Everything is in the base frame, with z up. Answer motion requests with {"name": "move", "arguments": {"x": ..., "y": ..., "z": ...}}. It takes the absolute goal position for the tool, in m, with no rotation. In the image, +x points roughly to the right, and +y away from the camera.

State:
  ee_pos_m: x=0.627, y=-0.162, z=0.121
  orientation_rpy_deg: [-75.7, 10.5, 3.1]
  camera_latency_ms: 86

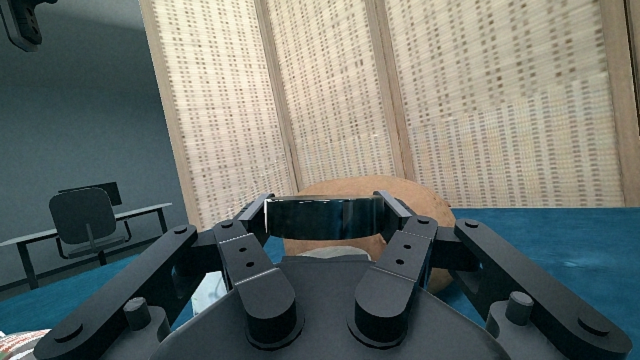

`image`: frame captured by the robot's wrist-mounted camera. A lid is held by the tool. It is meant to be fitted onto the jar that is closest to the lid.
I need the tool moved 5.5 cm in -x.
{"name": "move", "arguments": {"x": 0.572, "y": -0.162, "z": 0.121}}
